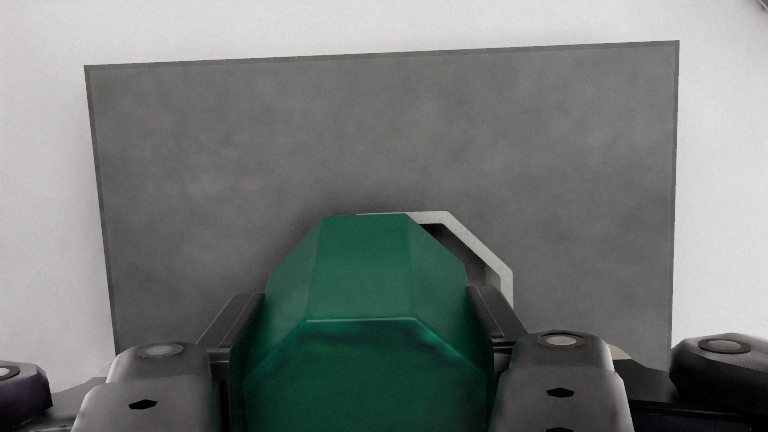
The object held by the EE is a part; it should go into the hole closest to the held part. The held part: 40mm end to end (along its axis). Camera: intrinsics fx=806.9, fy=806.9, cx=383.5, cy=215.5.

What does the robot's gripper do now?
Tilt the part's tail end 11° toward the camera, pivoting on its leading end. Move the part 7 mm right and 5 mm away from the camera. Then push it straight in.
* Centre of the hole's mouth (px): (405, 318)
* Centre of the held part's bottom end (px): (369, 302)
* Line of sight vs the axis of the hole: 18°
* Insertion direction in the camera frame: [-0.01, -0.19, 0.98]
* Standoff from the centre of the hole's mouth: 5 mm
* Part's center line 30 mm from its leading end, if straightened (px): (367, 358)
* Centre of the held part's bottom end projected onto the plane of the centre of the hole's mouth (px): (369, 294)
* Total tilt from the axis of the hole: 11°
